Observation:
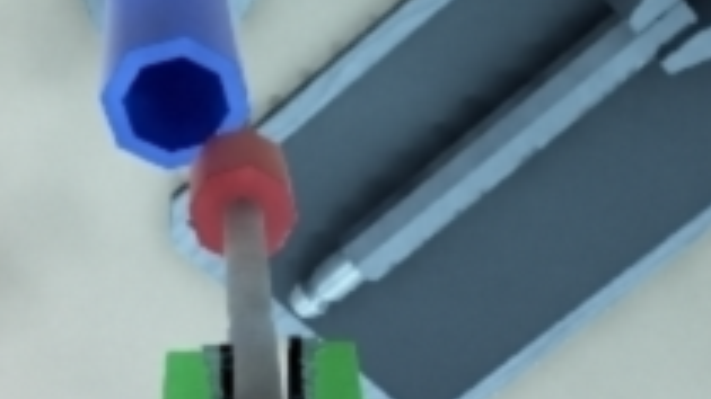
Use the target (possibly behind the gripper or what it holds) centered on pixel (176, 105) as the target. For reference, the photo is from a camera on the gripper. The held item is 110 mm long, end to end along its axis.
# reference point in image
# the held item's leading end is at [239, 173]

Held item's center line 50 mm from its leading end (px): [248, 286]
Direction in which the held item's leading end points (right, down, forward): [-0.13, -0.33, 0.93]
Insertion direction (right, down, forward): [-0.17, -0.46, 0.87]
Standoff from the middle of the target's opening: 32 mm
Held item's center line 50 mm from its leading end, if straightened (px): [262, 324]
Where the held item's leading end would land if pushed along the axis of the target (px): [229, 102]
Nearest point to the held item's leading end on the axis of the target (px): [181, 177]

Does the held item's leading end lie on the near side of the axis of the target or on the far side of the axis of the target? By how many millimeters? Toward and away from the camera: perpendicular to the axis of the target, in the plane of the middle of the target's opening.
Far side, 1 mm

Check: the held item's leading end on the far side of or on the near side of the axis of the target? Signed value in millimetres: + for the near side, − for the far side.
-1

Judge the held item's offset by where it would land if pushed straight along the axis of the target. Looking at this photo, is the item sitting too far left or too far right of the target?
It's sitting too far right.

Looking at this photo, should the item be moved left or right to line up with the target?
It should be moved left.

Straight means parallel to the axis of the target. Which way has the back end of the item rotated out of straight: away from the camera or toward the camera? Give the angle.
Toward the camera, 8.3°

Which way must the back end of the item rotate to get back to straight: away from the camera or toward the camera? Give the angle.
Away from the camera, 8.3°

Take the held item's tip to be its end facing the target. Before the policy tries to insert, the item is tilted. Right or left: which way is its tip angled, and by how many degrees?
Right, 1.9 degrees
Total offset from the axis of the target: 11 mm
